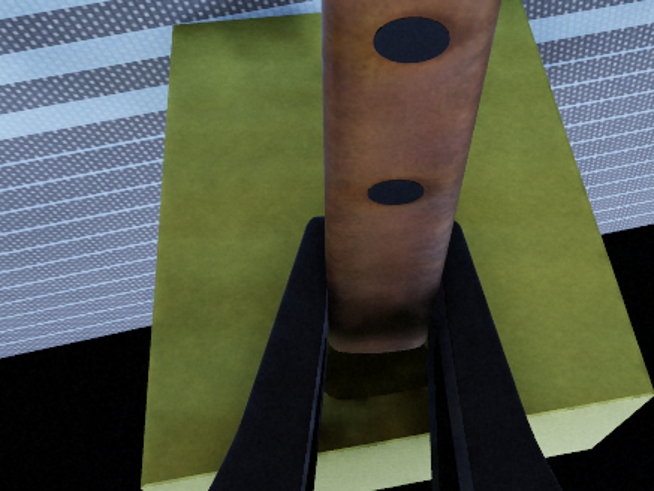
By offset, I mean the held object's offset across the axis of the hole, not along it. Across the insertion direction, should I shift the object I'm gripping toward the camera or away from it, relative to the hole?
I should shift it toward the camera.
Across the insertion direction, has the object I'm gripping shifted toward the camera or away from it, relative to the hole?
It has shifted away from the camera.
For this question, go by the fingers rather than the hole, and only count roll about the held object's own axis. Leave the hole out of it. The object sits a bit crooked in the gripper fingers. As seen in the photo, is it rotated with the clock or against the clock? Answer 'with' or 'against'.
against
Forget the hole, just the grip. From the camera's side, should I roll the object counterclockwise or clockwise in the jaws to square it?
clockwise
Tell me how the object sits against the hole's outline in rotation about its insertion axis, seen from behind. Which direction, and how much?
Clockwise, 5.9 degrees
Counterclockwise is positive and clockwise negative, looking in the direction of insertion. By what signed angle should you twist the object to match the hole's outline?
+5.9°
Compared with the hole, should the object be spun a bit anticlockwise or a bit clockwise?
anticlockwise
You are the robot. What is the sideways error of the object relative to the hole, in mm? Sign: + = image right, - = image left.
-1.5 mm
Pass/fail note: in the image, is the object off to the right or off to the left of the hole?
Off to the left
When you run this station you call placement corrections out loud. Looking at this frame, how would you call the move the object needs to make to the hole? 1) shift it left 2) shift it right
2
